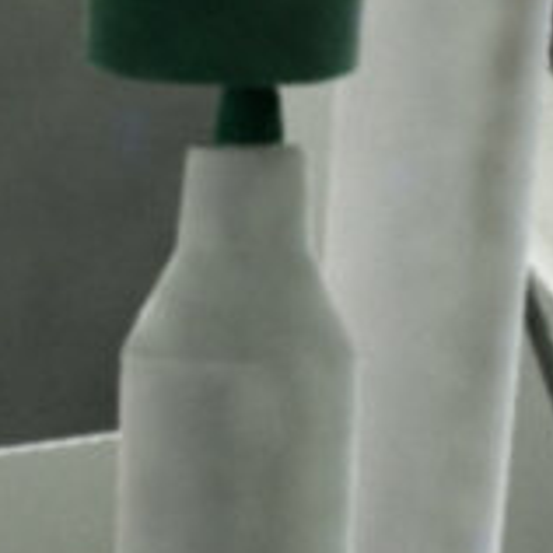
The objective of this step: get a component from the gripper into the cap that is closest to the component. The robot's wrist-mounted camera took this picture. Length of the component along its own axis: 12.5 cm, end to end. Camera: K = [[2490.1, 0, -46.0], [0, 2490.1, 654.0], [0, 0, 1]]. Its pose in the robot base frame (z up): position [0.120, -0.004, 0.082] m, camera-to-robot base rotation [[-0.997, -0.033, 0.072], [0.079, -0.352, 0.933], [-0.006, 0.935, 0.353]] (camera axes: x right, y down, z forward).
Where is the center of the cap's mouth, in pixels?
x=219, y=66
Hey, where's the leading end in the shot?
x=250, y=74
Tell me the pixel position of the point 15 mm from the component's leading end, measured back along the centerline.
x=242, y=333
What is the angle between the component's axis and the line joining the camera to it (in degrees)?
90
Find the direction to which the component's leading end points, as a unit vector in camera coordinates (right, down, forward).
[0.00, -0.98, -0.22]
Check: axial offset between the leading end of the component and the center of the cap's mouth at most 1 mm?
Yes
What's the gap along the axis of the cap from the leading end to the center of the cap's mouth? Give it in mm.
0.5 mm
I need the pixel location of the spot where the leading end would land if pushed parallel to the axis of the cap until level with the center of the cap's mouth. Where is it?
x=251, y=66
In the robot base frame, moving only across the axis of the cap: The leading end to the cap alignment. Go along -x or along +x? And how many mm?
1.8 mm +x
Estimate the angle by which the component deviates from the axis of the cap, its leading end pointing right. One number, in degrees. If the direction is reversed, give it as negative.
-1
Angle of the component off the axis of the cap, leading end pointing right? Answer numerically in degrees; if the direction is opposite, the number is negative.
-1
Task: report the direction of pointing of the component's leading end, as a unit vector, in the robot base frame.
[0.01, 0.14, -0.99]
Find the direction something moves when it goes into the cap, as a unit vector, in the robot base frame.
[0.00, 0.00, -1.00]
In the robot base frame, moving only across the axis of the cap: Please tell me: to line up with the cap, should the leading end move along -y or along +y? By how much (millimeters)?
0.2 mm -y
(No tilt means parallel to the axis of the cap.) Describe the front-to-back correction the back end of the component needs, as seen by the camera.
Leaning away from the camera
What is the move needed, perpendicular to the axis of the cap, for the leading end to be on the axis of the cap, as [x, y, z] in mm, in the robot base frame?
[1.8, -0.2, 0.0]
